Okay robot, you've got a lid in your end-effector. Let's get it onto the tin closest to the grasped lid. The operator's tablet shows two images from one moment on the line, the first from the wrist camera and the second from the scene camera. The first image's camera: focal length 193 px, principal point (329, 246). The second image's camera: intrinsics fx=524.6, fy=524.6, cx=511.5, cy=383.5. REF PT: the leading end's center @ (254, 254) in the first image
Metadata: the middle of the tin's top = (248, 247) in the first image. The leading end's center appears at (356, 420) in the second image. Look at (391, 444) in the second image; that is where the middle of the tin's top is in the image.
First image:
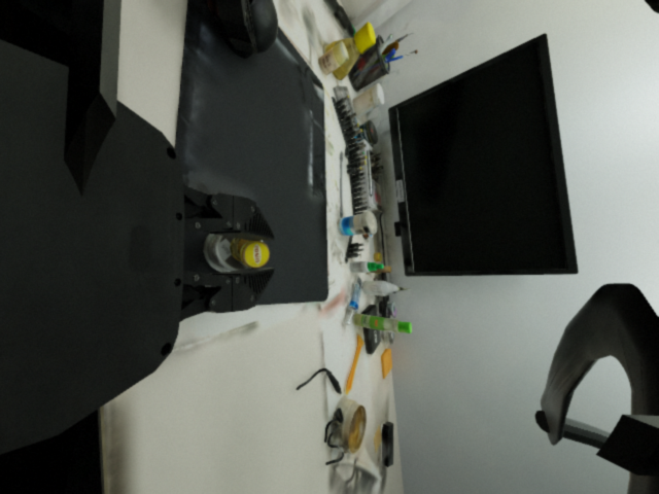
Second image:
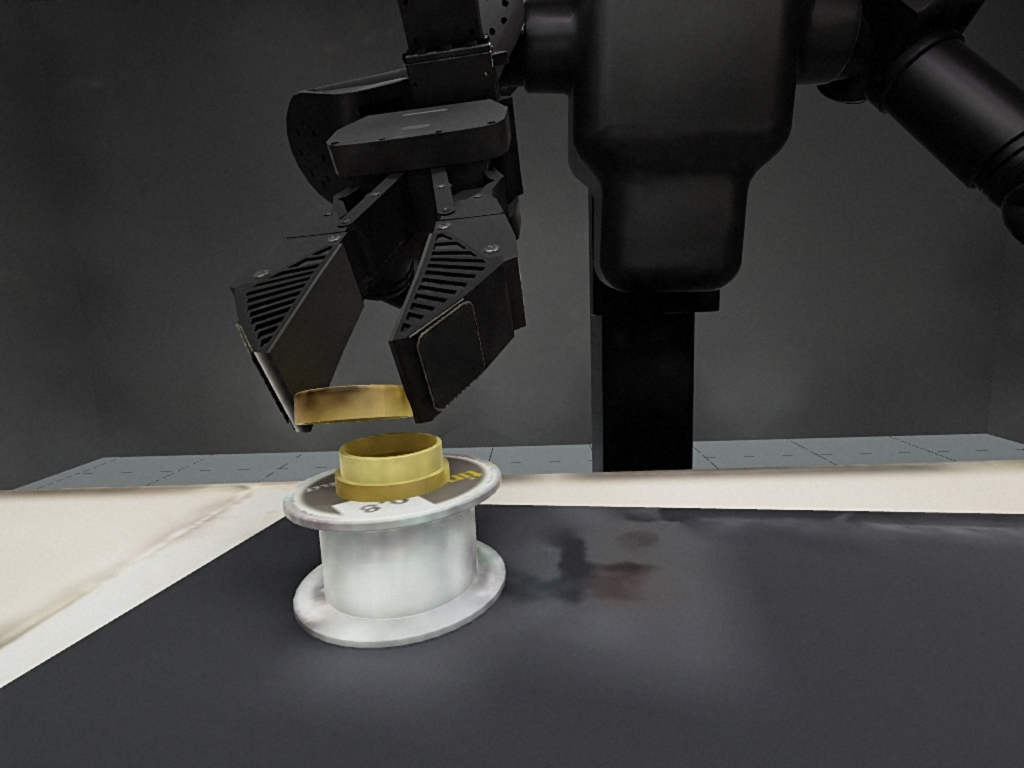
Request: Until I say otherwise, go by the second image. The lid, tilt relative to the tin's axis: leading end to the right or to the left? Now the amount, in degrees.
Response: Left, 1 degree
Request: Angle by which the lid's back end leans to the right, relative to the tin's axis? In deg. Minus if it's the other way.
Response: 1
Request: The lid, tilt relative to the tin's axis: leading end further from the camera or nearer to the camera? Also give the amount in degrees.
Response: Nearer, 13 degrees
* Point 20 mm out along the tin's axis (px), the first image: (259, 245)
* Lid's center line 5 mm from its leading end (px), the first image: (256, 254)
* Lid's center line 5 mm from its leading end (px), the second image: (355, 401)
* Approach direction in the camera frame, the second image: [0.04, 0.99, 0.15]
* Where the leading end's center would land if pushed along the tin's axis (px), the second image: (358, 446)
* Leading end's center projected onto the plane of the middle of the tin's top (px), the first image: (250, 254)
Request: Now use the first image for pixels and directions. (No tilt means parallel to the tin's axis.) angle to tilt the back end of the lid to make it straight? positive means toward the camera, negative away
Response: -13°
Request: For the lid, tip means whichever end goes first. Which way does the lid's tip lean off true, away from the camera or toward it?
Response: Away
